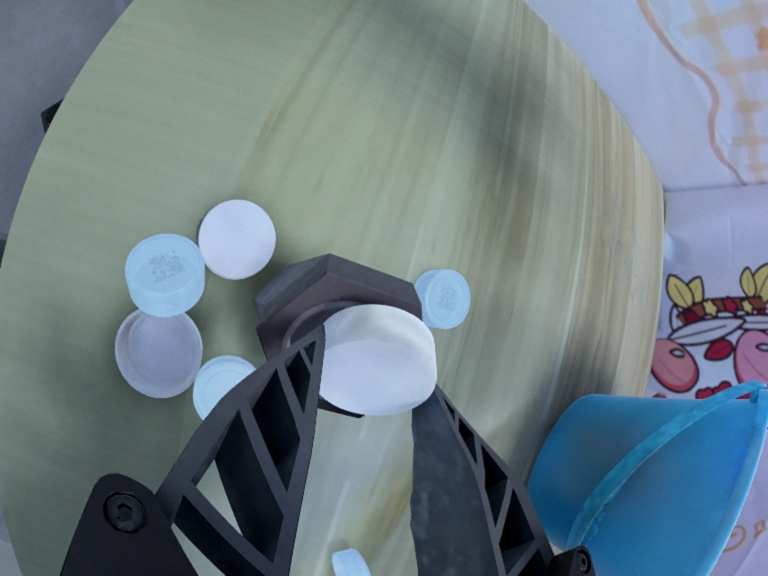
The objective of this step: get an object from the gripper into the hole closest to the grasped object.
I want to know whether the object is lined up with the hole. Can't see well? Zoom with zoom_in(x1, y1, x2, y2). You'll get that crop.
zoom_in(240, 210, 540, 510)
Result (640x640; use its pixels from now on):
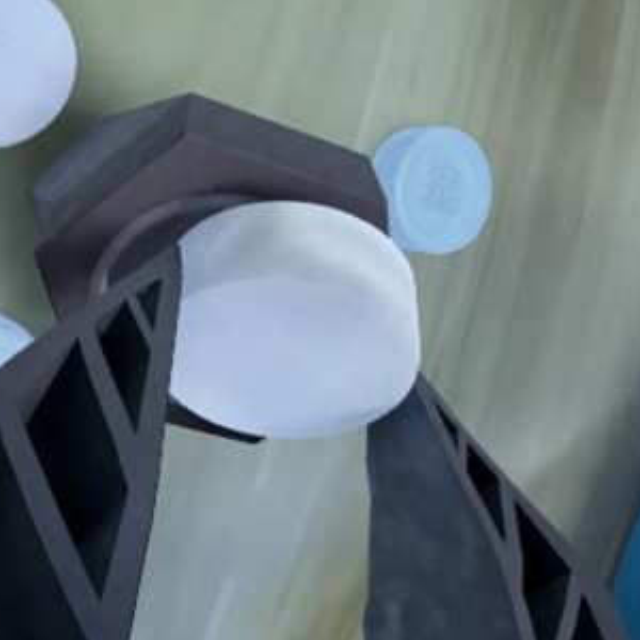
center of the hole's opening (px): x=223, y=314
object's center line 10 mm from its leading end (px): x=284, y=357
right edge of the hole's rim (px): x=348, y=307
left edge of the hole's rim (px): x=100, y=319
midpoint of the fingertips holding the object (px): x=285, y=310
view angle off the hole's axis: 37.0°
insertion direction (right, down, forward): [-0.09, -0.43, 0.90]
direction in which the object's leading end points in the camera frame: [0.03, -0.61, 0.79]
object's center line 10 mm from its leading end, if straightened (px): x=294, y=344
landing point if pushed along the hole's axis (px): x=285, y=273

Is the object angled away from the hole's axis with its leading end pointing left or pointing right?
right

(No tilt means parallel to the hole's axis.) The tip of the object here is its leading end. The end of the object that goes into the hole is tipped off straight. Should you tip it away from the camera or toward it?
away

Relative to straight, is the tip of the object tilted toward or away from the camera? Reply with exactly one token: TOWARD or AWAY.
TOWARD

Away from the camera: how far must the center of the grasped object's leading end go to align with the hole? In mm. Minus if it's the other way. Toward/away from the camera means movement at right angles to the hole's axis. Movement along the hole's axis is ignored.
+6.4
